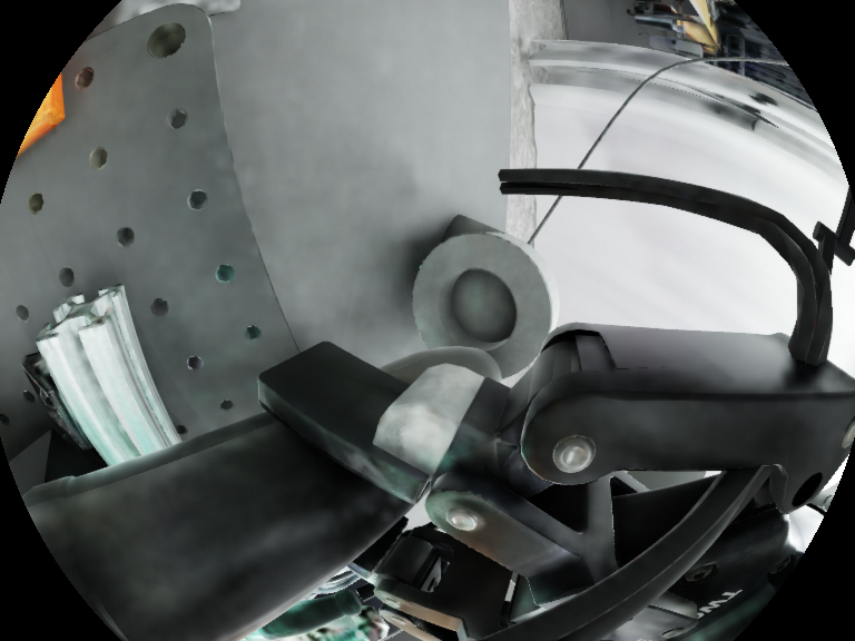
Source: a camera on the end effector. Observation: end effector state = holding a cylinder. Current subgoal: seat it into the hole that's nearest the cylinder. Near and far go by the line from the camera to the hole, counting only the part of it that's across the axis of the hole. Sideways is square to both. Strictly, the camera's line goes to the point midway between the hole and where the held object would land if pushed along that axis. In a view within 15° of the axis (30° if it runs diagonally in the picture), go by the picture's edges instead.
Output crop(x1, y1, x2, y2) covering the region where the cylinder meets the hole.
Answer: crop(140, 161, 620, 641)
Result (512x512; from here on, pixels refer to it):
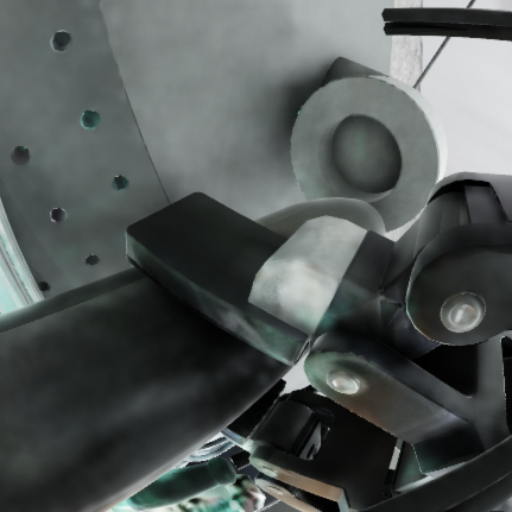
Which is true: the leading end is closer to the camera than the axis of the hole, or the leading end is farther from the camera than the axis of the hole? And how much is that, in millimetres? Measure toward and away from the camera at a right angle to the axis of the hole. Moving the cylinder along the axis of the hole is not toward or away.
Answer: farther, 16.5 mm
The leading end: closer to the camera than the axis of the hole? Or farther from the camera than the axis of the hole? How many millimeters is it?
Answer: farther, 16.5 mm
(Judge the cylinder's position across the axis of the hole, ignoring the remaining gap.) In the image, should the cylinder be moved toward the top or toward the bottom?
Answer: Top
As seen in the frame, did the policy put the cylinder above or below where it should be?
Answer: Below
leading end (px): (358, 227)
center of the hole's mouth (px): (357, 159)
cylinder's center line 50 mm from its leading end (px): (283, 280)
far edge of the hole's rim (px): (329, 184)
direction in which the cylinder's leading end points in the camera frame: [0.55, -0.16, 0.82]
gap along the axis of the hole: 6.0 mm
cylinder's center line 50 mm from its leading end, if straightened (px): (287, 295)
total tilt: 6°
